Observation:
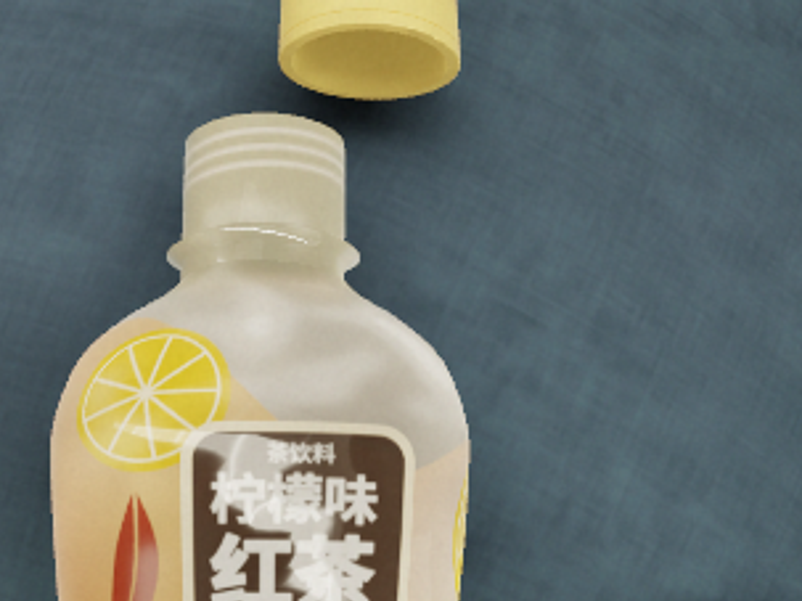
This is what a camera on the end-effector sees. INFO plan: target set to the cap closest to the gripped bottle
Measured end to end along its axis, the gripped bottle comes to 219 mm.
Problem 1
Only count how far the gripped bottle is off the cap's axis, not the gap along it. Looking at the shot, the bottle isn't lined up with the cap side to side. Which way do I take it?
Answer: Right

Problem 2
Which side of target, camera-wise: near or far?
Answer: Near.

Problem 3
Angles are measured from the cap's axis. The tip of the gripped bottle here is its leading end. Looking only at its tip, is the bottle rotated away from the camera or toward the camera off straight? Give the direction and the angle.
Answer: Away from the camera, 4°

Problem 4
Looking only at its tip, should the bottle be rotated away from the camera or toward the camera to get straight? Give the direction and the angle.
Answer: Toward the camera, 4°
